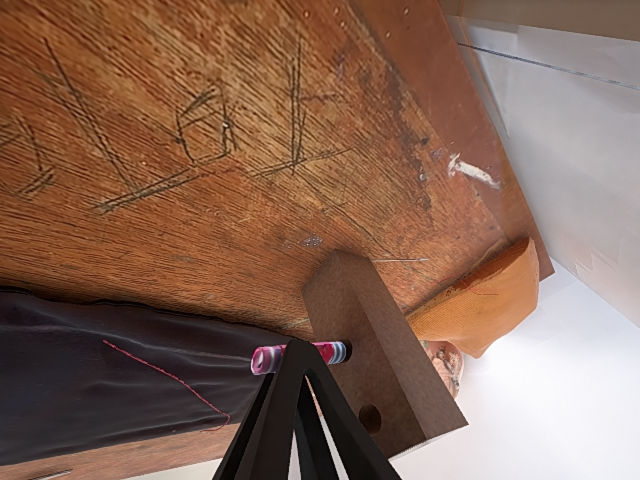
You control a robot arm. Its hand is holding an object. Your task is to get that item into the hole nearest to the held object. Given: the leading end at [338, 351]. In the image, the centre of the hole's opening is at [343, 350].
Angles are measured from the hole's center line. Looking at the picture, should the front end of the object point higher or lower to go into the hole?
lower

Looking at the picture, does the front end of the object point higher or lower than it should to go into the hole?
higher

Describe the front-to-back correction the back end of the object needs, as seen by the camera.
Leaning away from the camera

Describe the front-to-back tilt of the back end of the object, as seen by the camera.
Leaning toward the camera

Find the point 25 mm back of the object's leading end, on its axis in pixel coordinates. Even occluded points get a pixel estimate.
[302, 355]

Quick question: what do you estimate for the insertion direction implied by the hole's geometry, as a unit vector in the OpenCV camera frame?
[0.79, 0.23, 0.57]

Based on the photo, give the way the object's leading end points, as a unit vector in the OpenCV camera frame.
[0.77, 0.18, 0.62]

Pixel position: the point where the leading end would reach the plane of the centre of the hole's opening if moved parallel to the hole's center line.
[343, 351]
